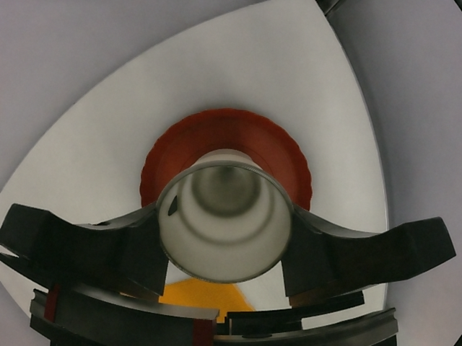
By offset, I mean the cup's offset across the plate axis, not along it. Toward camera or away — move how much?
17.5 mm away from the camera.

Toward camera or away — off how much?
17.5 mm toward the camera.
